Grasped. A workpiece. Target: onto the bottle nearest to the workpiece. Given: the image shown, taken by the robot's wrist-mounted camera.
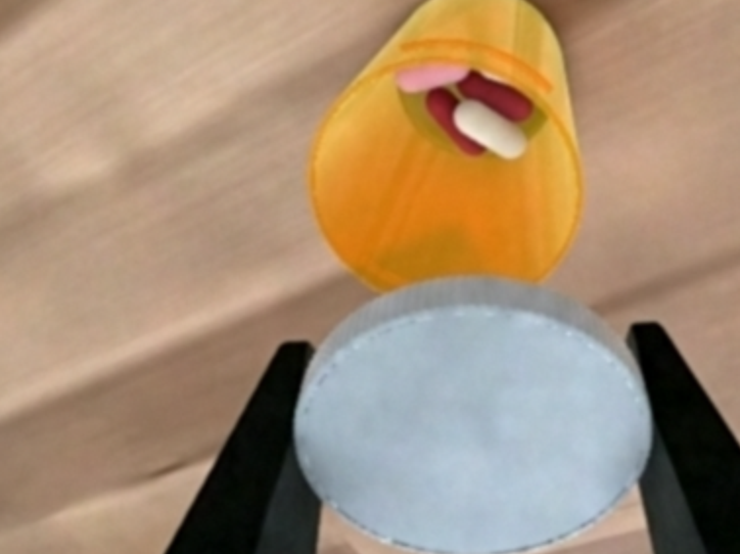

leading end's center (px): (473, 416)
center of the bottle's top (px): (444, 199)
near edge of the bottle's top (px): (465, 58)
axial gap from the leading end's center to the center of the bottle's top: 24 mm
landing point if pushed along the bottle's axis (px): (485, 314)
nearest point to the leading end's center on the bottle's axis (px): (419, 286)
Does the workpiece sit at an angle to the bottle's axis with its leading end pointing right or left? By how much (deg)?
5° left
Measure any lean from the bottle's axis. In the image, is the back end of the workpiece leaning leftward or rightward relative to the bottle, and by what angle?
Rightward, 5°
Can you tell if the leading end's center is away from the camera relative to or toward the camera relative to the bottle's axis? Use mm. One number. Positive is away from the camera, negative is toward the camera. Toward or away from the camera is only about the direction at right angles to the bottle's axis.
19
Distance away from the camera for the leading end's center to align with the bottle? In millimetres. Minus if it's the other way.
-19
